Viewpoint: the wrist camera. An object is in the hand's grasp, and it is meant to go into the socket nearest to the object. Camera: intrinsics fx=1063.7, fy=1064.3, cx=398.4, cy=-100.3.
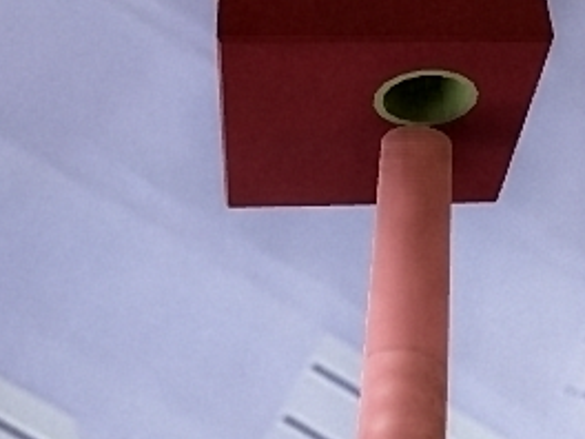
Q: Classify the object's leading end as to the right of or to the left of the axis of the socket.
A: Left

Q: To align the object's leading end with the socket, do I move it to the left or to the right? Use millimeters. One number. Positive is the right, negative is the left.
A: 1

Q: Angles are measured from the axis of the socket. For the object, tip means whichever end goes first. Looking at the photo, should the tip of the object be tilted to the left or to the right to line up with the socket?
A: To the left.

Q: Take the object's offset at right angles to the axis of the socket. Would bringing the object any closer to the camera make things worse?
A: No

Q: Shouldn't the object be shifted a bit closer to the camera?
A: Yes

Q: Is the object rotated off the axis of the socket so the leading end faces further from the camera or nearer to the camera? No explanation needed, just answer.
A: Further

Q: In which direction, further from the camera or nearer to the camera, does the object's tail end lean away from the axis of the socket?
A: Nearer
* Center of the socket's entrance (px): (425, 99)
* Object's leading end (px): (417, 135)
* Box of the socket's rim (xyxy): [382, 75, 468, 121]
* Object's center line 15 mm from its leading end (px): (408, 286)
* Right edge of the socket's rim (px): (469, 95)
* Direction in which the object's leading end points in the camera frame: [0.06, -0.71, 0.71]
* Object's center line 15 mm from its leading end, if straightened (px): (431, 289)
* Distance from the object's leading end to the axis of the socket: 4 mm
